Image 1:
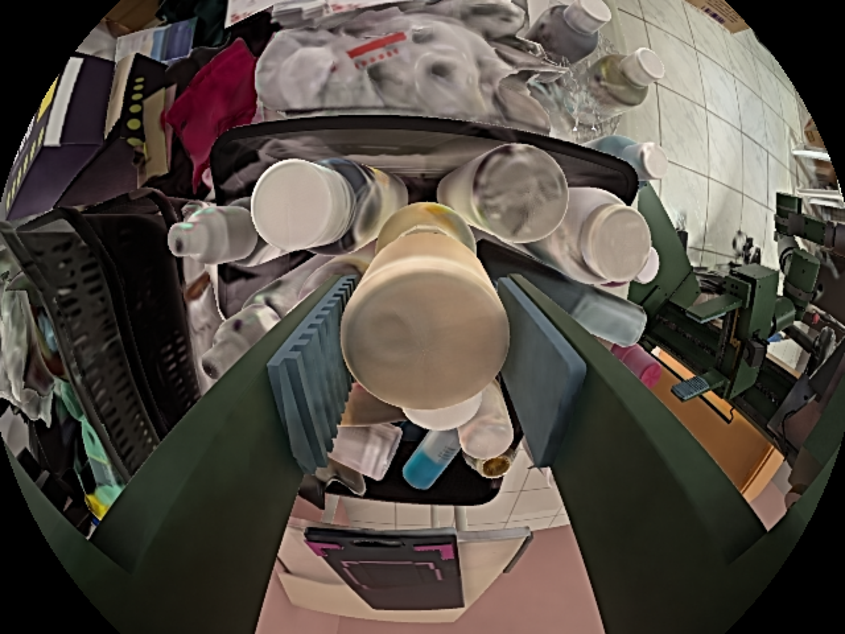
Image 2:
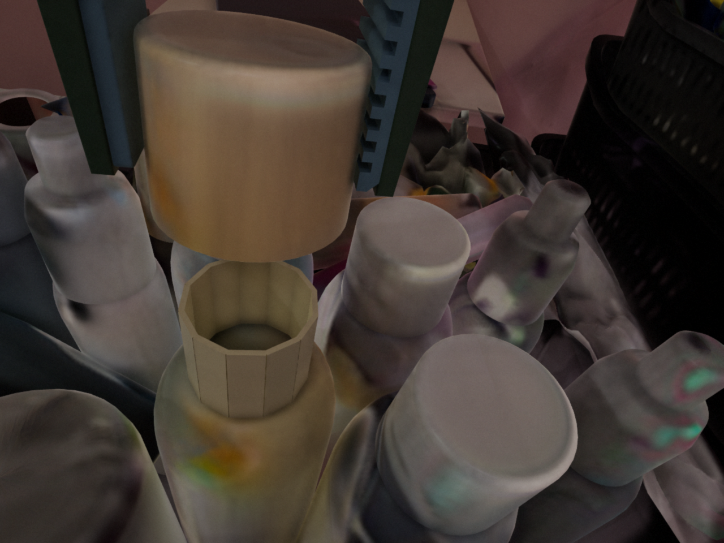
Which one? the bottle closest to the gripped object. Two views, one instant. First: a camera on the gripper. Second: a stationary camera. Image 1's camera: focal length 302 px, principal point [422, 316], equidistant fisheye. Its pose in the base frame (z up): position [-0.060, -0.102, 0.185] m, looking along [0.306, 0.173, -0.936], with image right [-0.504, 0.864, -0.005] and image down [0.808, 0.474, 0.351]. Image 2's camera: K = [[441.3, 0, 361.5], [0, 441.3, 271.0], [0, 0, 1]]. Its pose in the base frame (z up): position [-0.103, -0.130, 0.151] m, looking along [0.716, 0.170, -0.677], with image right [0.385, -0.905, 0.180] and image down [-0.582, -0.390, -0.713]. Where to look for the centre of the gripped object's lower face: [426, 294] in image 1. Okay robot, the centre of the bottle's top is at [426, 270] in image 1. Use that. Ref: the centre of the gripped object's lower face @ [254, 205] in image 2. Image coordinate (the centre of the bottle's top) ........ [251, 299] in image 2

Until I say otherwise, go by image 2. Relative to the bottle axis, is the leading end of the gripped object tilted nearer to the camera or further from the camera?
nearer
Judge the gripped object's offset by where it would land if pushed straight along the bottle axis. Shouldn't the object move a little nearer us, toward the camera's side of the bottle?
Yes
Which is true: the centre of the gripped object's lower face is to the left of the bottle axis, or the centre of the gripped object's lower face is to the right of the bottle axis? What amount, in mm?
0.2 mm right
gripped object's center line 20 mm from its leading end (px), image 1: [426, 323]
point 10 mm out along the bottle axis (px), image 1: [426, 276]
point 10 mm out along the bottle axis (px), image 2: [252, 271]
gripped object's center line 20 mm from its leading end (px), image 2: [256, 111]
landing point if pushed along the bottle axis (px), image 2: [252, 293]
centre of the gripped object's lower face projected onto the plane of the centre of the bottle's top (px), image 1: [425, 275]
